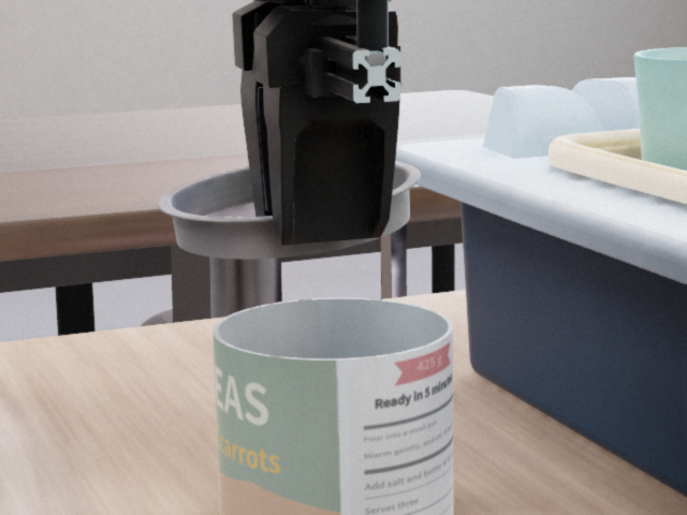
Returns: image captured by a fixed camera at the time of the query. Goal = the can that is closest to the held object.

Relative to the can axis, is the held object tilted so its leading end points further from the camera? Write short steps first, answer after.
Leading end at (294, 226)
10 mm back along its center line: (289, 188)
If it were straight, that would be at (293, 187)
The difference has a component of 0.3 px nearer to the camera
At about 0.69 px/mm, that's 0.3 / 0.69 = 0.4 mm
Its upper end leans asin(0.4 / 10) = 2° that way, so its leading end points further from the camera
Answer: yes
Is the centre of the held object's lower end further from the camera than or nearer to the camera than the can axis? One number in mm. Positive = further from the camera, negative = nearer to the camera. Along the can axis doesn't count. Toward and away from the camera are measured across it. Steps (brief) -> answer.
Leading end at (294, 226), can at (332, 326)
Gap along the axis ≈ 28.8 mm
Pushed straight in, it lands at (296, 337)
Its miss has a component of 9.5 px nearer to the camera
Scale that way ≈ 1.01 px/mm
Offset = 9.5 / 1.01 = 9.4 mm
Answer: -9.4
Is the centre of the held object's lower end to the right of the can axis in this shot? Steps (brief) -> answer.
Leading end at (294, 226), can at (332, 326)
Gap along the axis ≈ 28.8 mm
Pushed straight in, it lands at (296, 337)
Its miss has a component of 36.3 px to the left
Scale that way ≈ 3.85 px/mm
Offset = 36.3 / 3.85 = 9.4 mm
Answer: no
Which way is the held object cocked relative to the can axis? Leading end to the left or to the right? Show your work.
Leading end at (294, 226)
10 mm back along its center line: (289, 188)
If it were straight, that would be at (293, 187)
The difference has a component of 3.4 px to the left
At about 3.98 px/mm, that's 3.4 / 3.98 = 0.9 mm
Its upper end leans asin(0.9 / 10) = 5° that way, so its leading end points to the right
Answer: right
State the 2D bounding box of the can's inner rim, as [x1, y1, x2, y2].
[218, 298, 448, 358]
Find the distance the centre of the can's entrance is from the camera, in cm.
41.3 cm
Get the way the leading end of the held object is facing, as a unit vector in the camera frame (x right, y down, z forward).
[0.10, 0.96, 0.25]
